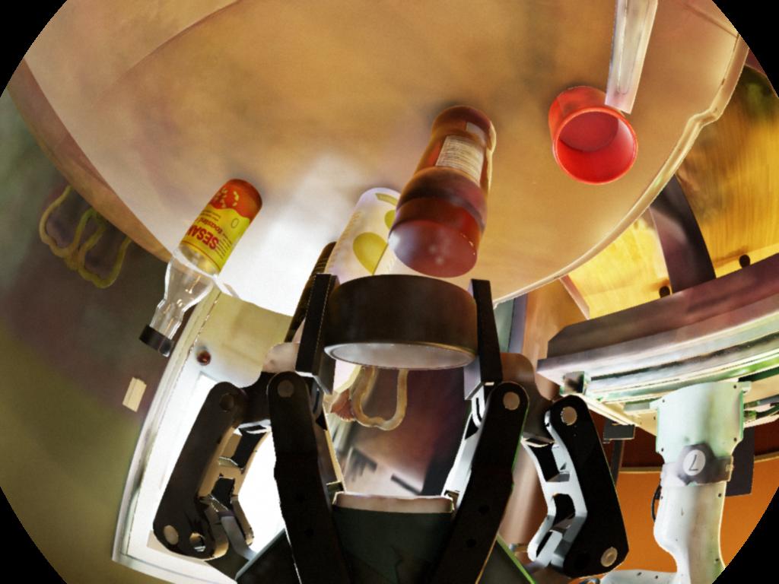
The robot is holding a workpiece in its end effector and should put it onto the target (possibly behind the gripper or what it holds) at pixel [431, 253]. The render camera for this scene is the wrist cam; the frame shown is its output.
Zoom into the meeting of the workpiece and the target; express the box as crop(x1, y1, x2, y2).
crop(210, 10, 570, 370)
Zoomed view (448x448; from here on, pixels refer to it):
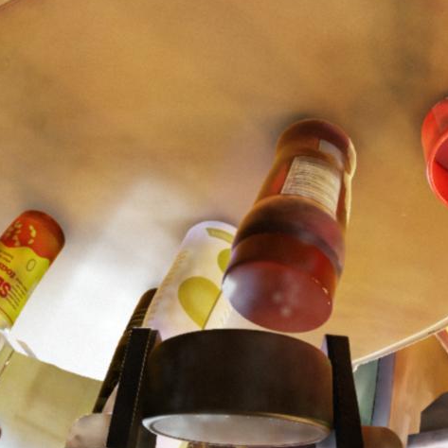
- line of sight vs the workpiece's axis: 70.3 degrees
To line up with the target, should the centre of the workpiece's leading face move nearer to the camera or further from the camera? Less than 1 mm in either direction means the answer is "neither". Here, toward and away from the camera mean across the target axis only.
further
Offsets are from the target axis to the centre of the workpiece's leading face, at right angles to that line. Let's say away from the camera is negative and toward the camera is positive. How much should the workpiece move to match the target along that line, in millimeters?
-14 mm
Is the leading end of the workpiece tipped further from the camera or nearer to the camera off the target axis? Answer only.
nearer
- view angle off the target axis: 53.5 degrees
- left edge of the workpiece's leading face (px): (149, 360)
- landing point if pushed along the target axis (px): (269, 273)
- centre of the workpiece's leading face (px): (240, 366)
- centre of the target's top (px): (276, 302)
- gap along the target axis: 35 mm
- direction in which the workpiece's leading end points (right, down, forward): [0.05, -0.93, 0.38]
